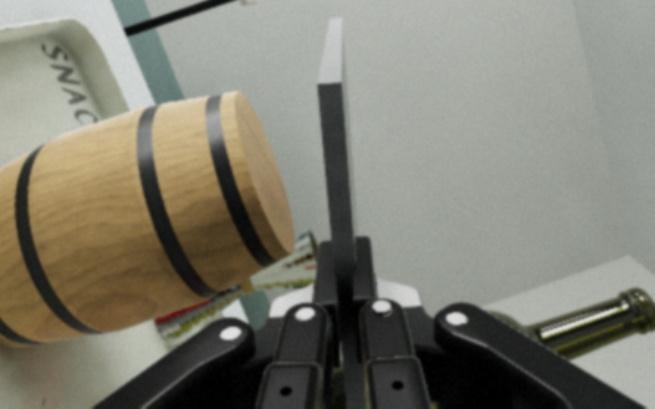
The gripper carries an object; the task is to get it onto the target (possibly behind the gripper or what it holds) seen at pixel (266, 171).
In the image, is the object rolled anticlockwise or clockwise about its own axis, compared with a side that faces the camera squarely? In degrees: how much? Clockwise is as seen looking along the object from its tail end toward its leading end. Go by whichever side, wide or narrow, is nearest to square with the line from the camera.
Anticlockwise, 27 degrees
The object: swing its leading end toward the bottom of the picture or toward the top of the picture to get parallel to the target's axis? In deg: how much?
Down, 15 degrees
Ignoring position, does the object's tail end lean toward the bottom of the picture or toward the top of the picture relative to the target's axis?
Down
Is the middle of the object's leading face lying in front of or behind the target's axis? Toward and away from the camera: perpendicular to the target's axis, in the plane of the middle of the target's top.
In front
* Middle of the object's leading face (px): (339, 202)
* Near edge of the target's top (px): (249, 172)
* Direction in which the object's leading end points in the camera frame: [-1.00, 0.07, 0.01]
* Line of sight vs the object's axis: 88 degrees
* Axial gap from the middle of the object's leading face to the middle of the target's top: 27.8 mm
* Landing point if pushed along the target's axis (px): (277, 223)
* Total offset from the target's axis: 27.8 mm
